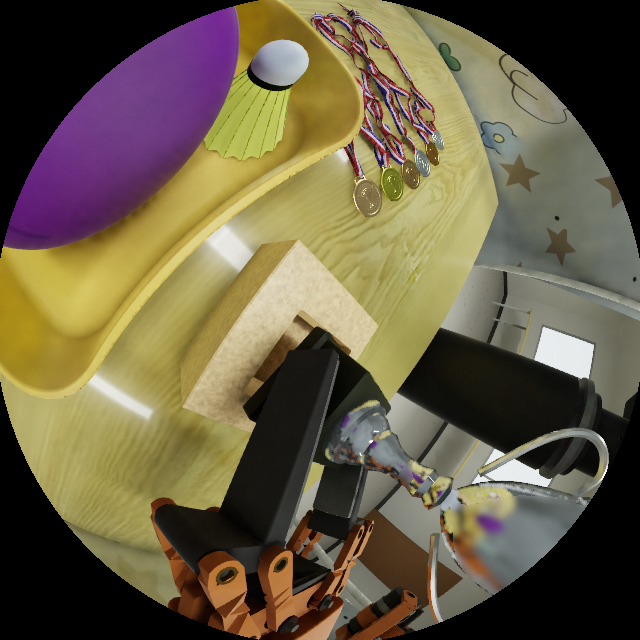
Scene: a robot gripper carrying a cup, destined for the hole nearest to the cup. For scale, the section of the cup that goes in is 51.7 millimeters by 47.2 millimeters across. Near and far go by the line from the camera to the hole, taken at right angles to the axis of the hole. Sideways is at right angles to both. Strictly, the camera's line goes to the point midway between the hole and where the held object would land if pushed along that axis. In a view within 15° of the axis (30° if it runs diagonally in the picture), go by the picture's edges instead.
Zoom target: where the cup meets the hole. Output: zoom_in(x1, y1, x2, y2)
zoom_in(150, 230, 500, 580)
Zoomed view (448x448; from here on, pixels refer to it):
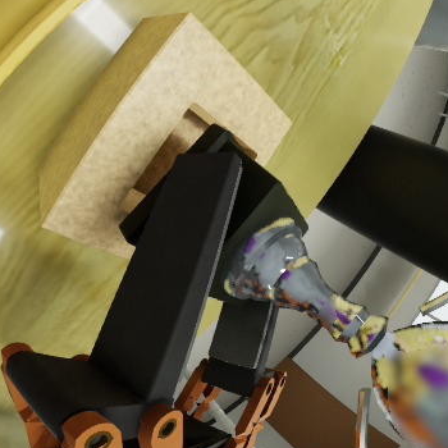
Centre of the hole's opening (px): (195, 179)
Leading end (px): (199, 203)
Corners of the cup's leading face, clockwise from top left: (214, 120), (260, 182), (188, 264), (116, 227)
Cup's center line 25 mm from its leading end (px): (240, 239)
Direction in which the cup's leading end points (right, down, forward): [-0.60, -0.30, 0.74]
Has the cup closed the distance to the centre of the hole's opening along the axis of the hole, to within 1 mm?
No
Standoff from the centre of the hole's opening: 12.6 mm
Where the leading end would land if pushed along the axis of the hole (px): (184, 189)
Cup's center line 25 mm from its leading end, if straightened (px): (235, 238)
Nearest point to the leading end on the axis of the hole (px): (210, 193)
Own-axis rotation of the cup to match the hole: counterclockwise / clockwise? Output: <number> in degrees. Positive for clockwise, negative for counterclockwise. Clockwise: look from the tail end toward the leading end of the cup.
-10
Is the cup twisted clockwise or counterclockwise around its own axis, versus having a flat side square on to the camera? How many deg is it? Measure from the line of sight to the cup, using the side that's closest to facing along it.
2 degrees counterclockwise
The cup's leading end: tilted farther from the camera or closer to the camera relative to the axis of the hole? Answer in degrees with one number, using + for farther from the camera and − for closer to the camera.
-5
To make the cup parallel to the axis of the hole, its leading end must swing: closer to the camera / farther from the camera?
Farther
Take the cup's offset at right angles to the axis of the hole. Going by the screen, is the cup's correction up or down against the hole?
The correction is up on the screen.
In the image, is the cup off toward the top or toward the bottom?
Bottom
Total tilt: 5 degrees
